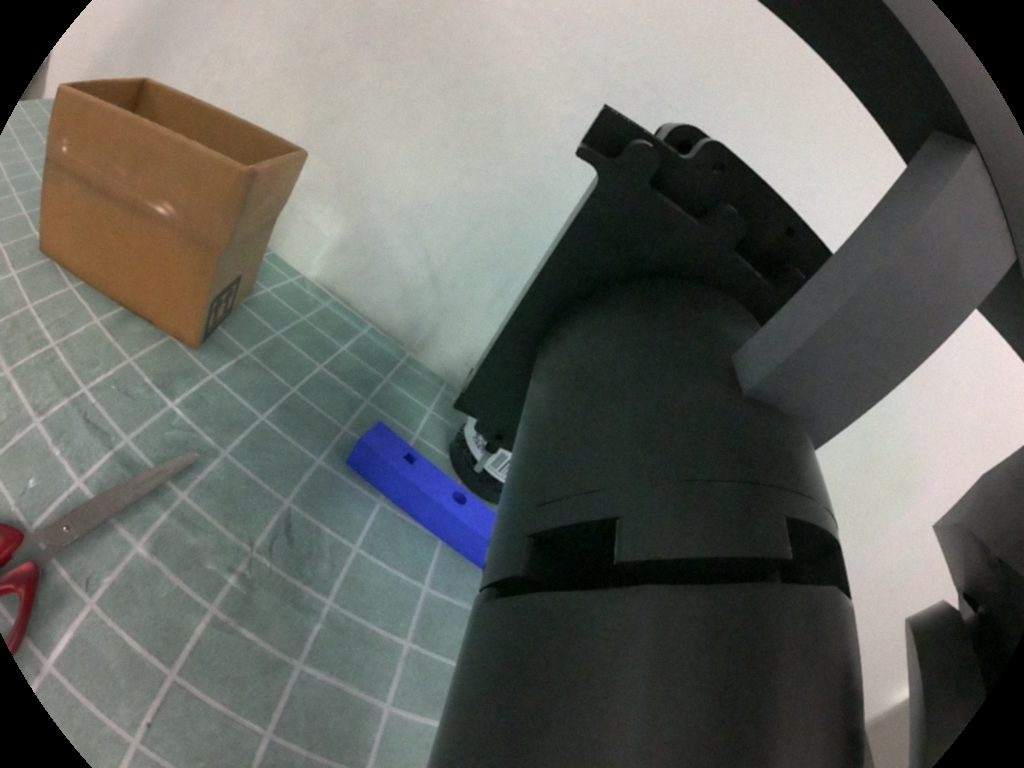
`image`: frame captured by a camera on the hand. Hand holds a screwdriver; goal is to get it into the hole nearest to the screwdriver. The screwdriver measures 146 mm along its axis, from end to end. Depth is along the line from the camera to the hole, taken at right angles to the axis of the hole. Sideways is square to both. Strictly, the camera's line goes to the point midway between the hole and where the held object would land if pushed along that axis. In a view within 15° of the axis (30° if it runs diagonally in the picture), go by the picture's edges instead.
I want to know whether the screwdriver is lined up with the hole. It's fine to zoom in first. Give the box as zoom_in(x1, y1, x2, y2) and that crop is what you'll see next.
zoom_in(410, 420, 510, 520)
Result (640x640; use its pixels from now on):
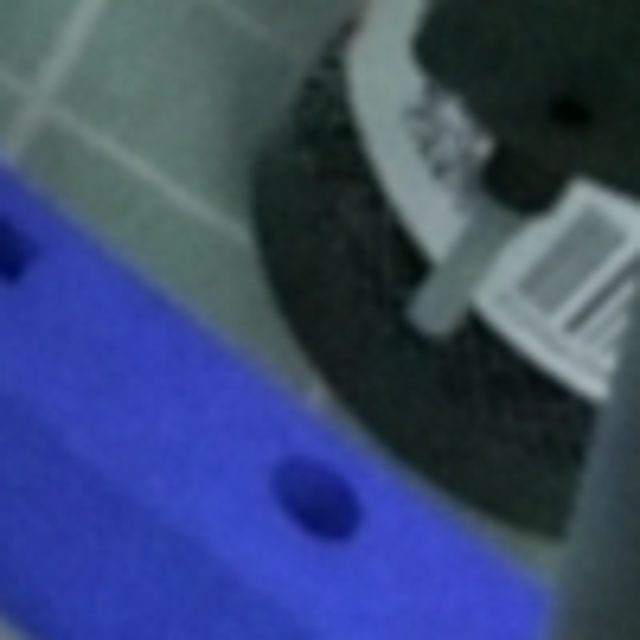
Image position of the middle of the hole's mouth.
(317, 497)
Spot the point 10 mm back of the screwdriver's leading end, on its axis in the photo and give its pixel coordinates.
(480, 242)
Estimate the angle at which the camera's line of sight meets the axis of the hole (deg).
48
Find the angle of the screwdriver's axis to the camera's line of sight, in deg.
58
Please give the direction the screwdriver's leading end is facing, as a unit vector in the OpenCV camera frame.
[-0.50, 0.81, 0.31]
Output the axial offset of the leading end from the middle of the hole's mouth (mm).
30.1
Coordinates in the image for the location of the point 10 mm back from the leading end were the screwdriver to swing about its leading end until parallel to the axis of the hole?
(489, 258)
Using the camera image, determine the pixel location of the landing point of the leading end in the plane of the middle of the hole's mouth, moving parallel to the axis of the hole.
(260, 496)
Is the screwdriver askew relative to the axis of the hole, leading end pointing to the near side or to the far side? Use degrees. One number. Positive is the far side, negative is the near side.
-5
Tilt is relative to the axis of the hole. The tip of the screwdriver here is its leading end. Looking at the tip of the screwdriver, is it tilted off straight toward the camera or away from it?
Toward
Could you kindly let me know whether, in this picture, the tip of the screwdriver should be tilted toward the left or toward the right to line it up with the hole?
The tip should be tilted toward the left.
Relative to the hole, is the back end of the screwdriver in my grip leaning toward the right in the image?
No
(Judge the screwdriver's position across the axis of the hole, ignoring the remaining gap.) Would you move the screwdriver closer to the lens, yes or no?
No
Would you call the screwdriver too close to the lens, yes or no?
Yes
